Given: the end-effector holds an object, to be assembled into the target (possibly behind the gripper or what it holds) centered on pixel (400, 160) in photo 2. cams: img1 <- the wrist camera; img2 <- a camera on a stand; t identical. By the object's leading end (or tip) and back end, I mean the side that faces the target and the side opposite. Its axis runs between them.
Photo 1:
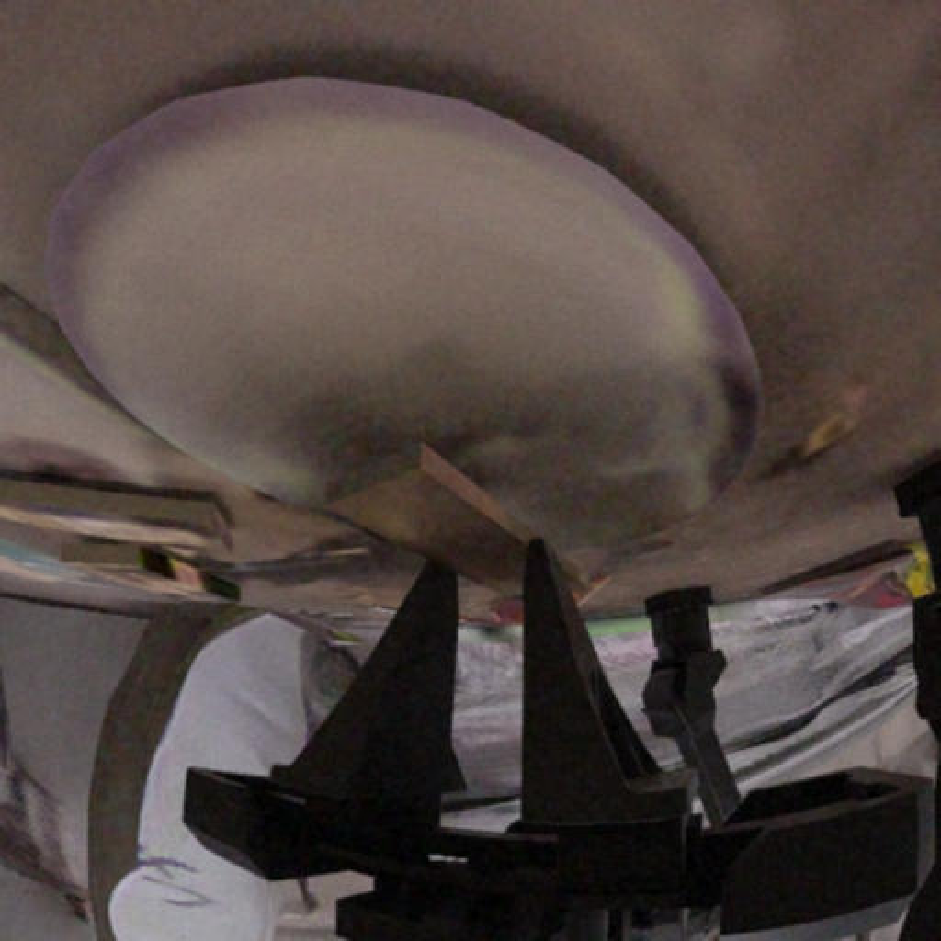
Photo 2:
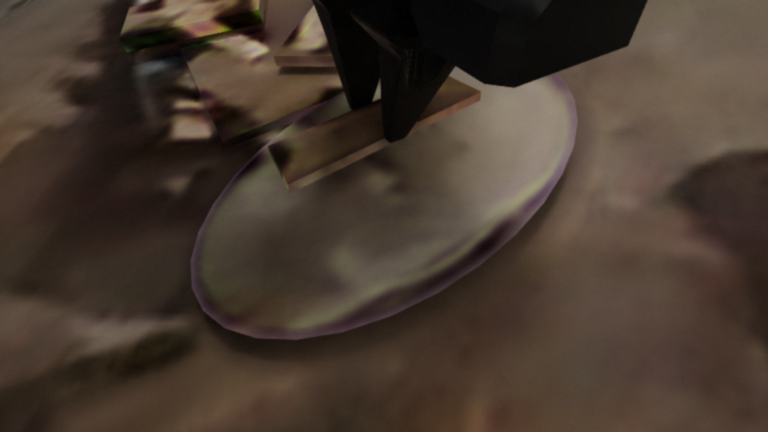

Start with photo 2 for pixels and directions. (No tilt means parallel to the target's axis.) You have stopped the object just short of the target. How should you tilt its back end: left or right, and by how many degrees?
Left, 3.2°

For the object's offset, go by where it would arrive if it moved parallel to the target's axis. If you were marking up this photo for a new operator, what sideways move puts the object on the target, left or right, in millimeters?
Right, 10.7 mm

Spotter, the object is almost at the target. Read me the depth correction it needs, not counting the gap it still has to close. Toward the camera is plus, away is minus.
+4.4 mm

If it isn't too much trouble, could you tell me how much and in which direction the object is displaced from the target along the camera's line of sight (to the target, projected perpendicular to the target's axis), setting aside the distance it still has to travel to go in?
4.4 mm away from the camera

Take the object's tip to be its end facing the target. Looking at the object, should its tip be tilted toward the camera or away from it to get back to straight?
away
